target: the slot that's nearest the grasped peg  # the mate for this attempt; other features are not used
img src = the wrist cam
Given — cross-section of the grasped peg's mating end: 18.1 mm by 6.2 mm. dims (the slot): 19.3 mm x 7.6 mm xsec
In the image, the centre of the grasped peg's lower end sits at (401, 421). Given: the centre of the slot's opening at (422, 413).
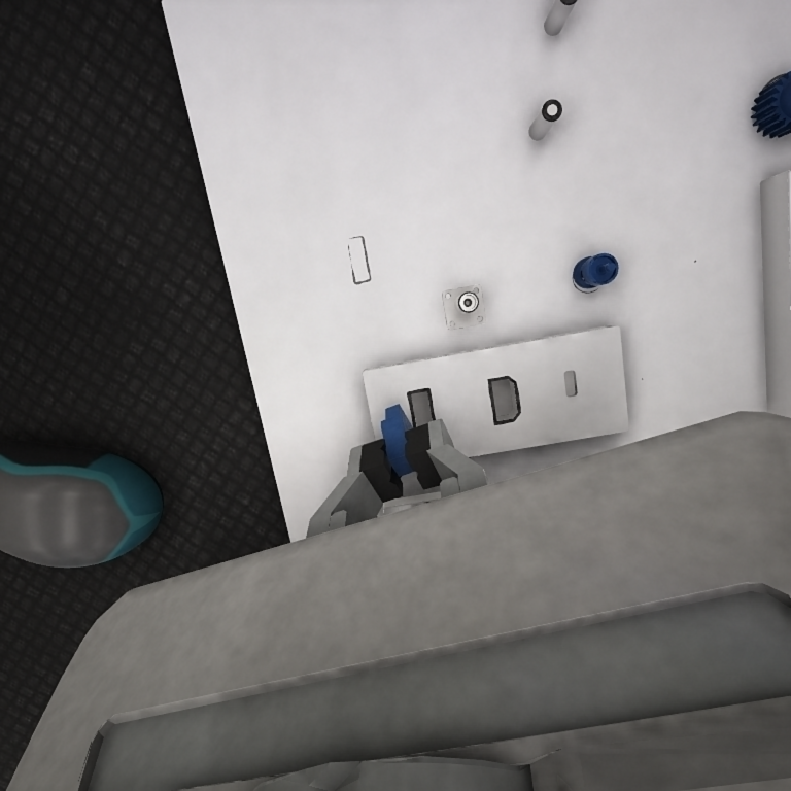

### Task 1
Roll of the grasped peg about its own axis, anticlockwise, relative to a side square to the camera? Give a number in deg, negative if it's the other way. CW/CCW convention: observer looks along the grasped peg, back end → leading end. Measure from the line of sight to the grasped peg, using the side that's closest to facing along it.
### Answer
22
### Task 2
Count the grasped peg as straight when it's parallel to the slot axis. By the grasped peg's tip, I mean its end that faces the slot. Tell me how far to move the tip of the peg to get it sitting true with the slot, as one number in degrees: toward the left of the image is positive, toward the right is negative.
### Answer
-3°
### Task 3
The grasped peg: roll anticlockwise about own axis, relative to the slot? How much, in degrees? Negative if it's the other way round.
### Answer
15
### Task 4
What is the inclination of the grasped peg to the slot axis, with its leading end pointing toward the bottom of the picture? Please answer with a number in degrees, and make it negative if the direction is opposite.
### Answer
-27
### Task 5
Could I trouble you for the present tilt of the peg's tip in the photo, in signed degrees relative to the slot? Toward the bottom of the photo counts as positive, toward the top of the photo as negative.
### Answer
-27°
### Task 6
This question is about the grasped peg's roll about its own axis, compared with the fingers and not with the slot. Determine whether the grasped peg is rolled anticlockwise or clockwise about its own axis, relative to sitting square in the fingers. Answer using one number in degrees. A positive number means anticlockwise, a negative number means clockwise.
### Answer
1
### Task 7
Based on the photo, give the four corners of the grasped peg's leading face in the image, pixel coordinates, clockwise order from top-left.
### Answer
(385, 408), (399, 403), (416, 433), (403, 438)
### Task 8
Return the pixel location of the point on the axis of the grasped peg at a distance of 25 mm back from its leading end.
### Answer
(404, 464)
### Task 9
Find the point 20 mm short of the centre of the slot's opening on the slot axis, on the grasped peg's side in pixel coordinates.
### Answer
(424, 424)
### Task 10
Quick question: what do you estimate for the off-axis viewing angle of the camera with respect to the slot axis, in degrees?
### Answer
13 degrees
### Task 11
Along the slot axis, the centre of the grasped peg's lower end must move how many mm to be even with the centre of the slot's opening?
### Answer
Hard to tell from nearly end-on: about 6 to 26 mm. A side view would help.
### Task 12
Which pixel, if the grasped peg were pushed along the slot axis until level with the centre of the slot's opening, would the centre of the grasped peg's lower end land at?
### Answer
(401, 415)
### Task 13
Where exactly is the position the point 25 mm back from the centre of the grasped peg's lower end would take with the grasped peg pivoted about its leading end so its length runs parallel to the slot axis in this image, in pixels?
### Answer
(400, 437)
